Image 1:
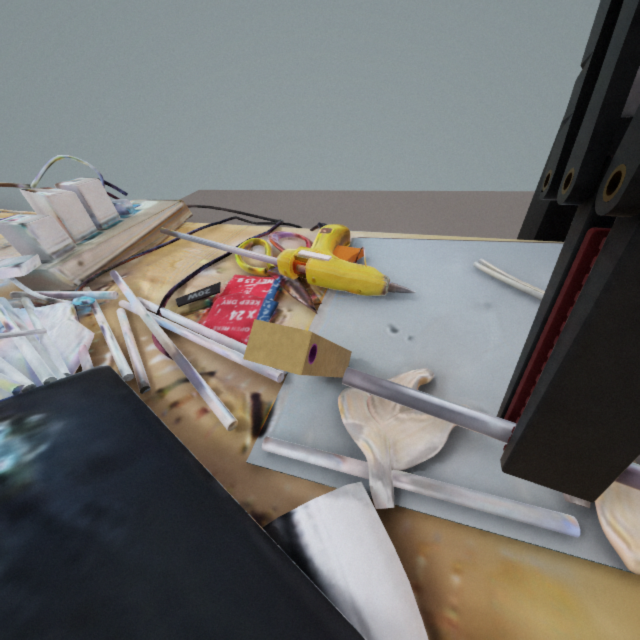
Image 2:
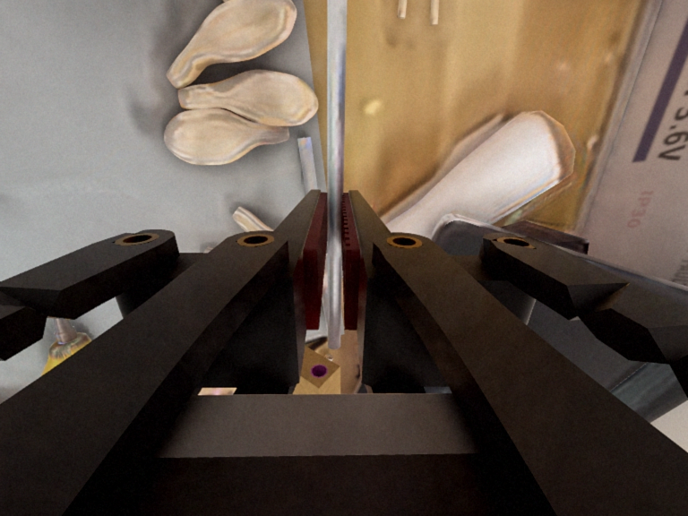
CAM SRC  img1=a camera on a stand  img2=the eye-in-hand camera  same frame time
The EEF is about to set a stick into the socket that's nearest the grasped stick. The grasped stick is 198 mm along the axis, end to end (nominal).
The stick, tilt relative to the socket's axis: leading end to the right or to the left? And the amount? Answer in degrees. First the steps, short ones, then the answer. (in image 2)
Leading end at (334, 345)
50 mm back along its center line: (334, 255)
If it were straight, that would be at (333, 258)
The difference has a component of 2.0 px to the right
At about 2.19 px/mm, that's 2.0 / 2.19 = 0.9 mm
Its rear end leans asin(0.9 / 50) = 1° that way, so its leading end points to the left
Answer: 1° left
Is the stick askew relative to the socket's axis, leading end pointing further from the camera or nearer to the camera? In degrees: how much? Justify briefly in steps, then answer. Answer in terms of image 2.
If it were straight, the stick would be seen about 48° from end-on
It's seen about 53° from end-on
Its rear end leans 53 - 48 = 5° further from the camera, so its leading end points nearer to the camera
Answer: 5° nearer
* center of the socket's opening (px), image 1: (312, 353)
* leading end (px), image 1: (344, 375)
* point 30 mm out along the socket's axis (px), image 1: (380, 370)
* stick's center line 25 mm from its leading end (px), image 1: (409, 397)
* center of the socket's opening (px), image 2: (319, 370)
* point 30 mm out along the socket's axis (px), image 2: (317, 326)
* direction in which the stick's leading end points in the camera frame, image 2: [-0.02, 0.94, 0.33]
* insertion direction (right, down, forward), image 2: [-0.01, 0.91, 0.41]
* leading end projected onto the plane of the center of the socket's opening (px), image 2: (334, 370)
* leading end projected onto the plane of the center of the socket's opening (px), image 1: (304, 364)
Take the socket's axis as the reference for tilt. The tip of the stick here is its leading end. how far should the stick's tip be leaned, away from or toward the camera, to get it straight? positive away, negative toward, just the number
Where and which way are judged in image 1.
+2°
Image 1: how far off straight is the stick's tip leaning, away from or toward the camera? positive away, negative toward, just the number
-2°
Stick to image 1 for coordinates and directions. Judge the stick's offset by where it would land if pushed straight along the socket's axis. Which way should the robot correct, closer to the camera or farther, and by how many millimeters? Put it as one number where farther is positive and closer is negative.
+6.4 mm
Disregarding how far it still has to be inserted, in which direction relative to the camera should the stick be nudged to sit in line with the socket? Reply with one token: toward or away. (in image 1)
away
